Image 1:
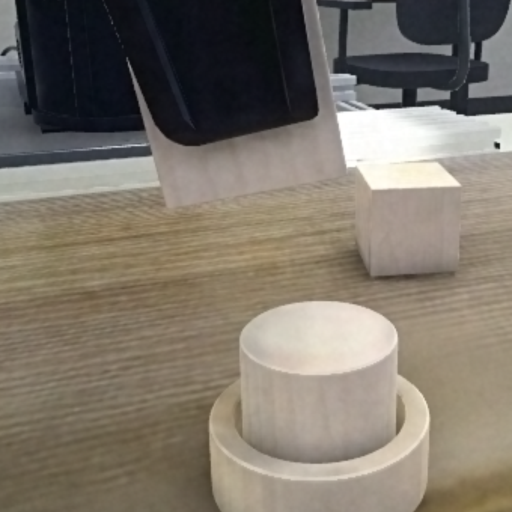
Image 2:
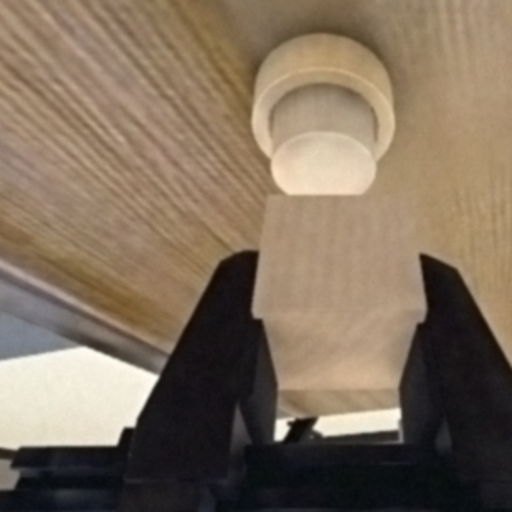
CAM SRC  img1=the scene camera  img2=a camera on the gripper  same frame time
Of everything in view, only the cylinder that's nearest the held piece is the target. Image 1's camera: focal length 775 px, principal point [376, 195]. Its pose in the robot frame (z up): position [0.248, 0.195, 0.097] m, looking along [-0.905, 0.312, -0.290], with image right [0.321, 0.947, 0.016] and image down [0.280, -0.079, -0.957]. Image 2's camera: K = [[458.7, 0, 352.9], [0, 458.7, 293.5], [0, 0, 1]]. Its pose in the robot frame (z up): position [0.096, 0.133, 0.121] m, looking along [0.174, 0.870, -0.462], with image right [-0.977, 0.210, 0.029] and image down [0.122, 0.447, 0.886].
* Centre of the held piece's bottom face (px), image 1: [262, 169]
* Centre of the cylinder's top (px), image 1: [319, 332]
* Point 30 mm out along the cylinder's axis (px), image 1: [318, 176]
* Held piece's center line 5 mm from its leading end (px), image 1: [256, 142]
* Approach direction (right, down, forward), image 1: [-0.02, 0.96, 0.29]
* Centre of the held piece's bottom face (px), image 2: [339, 244]
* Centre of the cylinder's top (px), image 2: [323, 173]
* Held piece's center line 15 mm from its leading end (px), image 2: [339, 295]
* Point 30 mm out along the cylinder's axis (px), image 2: [323, 265]
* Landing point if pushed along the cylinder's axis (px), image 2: [337, 147]
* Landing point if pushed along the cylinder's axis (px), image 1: [266, 324]
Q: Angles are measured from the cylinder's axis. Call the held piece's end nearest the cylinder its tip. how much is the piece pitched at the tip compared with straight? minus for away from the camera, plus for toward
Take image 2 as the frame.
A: -10°
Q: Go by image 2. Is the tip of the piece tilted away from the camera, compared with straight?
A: Yes
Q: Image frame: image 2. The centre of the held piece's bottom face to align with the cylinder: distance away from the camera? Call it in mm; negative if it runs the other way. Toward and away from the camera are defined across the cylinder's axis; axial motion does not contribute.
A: +10
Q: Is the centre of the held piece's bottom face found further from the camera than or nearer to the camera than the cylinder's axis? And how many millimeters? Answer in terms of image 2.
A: 10 mm nearer
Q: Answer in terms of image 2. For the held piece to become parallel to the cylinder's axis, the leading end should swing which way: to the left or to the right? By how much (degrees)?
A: 1 degree left
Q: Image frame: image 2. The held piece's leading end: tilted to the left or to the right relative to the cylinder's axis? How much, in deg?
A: 1 degree right
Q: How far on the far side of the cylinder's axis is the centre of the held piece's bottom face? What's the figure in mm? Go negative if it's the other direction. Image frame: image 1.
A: +4
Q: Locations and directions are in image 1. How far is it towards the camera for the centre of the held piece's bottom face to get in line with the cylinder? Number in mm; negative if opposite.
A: +4
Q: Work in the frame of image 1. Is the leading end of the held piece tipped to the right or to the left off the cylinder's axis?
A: Right
